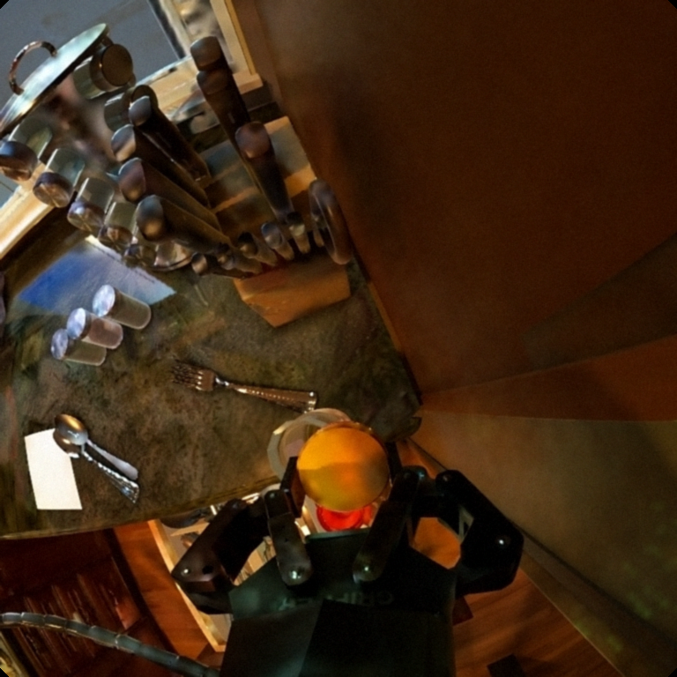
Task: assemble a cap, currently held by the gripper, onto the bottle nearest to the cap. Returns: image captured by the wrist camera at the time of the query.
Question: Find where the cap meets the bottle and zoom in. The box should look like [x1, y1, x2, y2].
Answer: [150, 330, 440, 620]
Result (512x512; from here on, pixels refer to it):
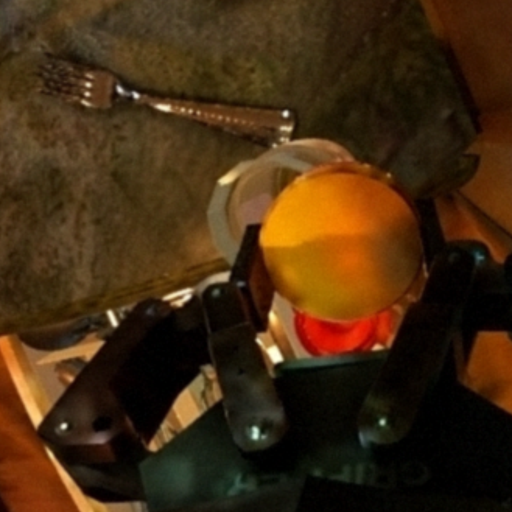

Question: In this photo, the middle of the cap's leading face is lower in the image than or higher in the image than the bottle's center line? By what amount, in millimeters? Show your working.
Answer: Leading end at (344, 233), bottle at (269, 220)
Gap along the axis ≈ 6.1 mm
Pushed straight on, it lands at (345, 230)
Its miss has a component of 8.8 px down in the image
Scale that way ≈ 2.65 px/mm
Offset = 8.8 / 2.65 = 3.3 mm
=> 3.3 mm lower

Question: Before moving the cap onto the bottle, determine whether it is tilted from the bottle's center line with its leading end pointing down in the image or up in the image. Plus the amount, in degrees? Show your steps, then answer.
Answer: Leading end at (344, 233)
20 mm back along its center line: (340, 246)
If it were straight, that would be at (340, 244)
The difference has a component of 2.2 px down in the image
At about 3.01 px/mm, that's 2.2 / 3.01 = 0.7 mm
Its tail end leans asin(0.7 / 20) = 2° that way, so its leading end points up in the image
=> 2° up

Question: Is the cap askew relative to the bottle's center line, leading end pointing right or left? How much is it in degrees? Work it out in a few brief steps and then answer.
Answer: Leading end at (344, 233)
20 mm back along its center line: (340, 246)
If it were straight, that would be at (340, 244)
The difference has a component of 0.3 px right
At about 3.14 px/mm, that's 0.3 / 3.14 = 0.1 mm
Its tail end leans asin(0.1 / 20) = 0° that way
=> 0°

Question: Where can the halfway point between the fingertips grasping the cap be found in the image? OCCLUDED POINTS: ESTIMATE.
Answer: (344, 228)

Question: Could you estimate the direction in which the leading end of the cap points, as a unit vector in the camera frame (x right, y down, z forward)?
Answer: [0.08, 0.16, 0.98]

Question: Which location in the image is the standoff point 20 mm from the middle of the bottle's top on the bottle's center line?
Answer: (257, 228)

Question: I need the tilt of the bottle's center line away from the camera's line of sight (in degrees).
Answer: 14

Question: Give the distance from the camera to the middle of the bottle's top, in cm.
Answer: 21.6 cm
